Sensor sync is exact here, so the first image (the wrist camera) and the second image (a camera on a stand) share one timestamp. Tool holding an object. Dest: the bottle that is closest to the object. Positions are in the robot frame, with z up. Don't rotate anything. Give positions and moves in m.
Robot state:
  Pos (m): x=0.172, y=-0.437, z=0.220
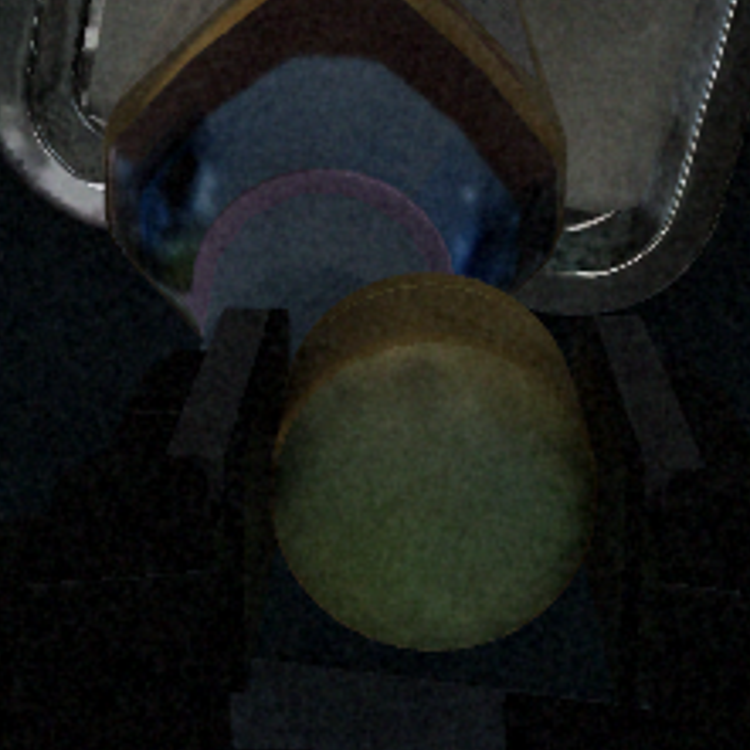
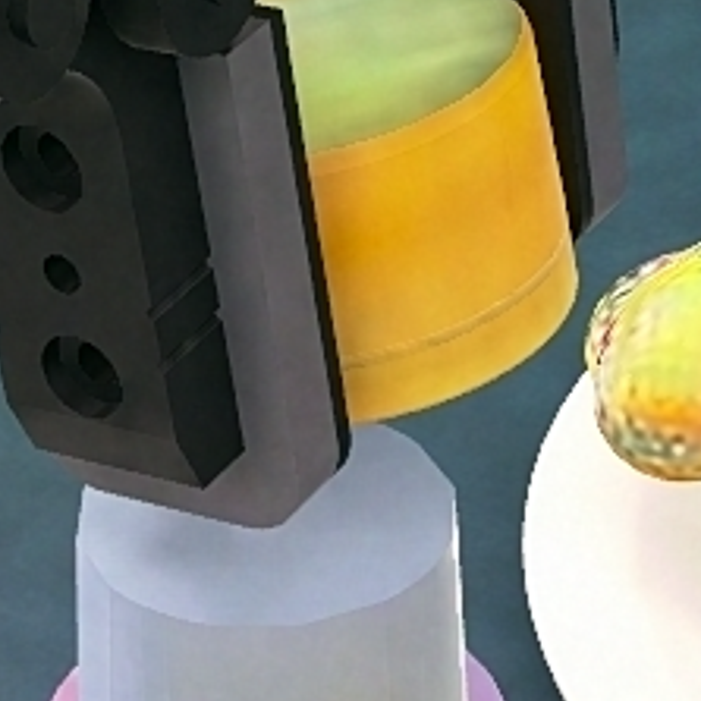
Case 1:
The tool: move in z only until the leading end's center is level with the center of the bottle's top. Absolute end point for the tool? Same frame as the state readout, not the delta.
x=0.172, y=-0.437, z=0.211
